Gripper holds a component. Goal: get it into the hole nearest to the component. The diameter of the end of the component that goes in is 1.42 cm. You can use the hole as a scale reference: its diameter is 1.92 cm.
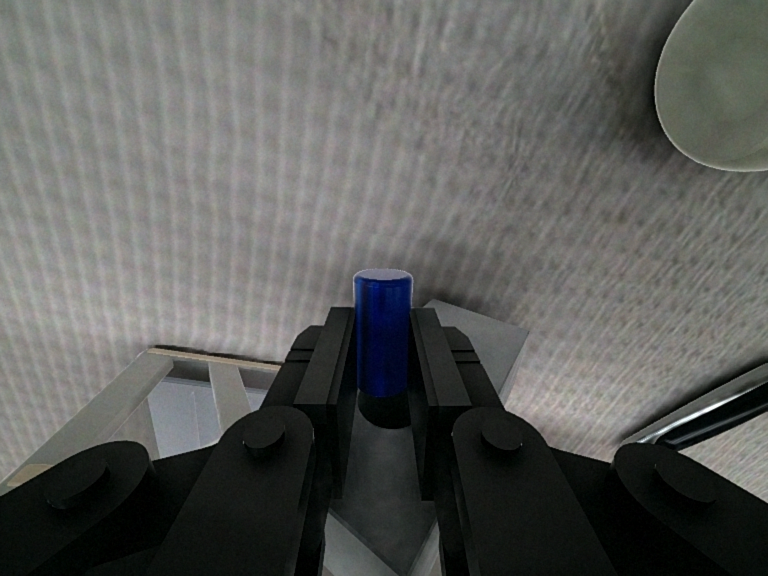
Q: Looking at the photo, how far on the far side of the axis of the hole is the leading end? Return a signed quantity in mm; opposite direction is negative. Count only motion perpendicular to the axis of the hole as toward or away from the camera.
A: -0.4
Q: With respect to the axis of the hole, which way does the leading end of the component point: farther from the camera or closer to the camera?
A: closer
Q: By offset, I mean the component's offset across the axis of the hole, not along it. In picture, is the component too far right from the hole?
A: No
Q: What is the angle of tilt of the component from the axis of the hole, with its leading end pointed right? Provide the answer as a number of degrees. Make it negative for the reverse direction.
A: 1
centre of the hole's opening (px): [391, 399]
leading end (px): [381, 381]
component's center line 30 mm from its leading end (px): [383, 274]
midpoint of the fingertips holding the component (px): [382, 352]
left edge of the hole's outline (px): [357, 398]
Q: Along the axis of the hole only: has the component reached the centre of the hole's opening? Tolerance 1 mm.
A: no
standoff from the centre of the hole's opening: 7.1 mm
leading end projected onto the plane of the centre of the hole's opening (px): [381, 400]
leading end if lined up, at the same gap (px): [392, 381]
